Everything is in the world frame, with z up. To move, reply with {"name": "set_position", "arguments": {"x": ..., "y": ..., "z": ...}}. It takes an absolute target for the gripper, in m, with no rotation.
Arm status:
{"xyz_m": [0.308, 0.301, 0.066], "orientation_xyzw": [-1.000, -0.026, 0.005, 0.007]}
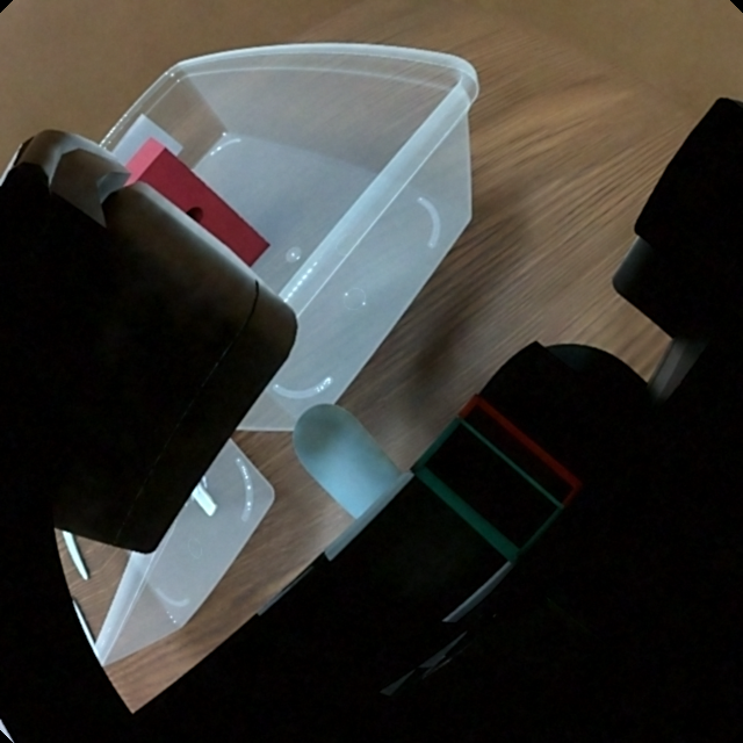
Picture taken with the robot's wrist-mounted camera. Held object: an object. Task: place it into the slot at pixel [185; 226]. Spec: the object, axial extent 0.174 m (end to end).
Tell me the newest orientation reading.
[-1.000, -0.026, 0.005, 0.007]
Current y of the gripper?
0.301
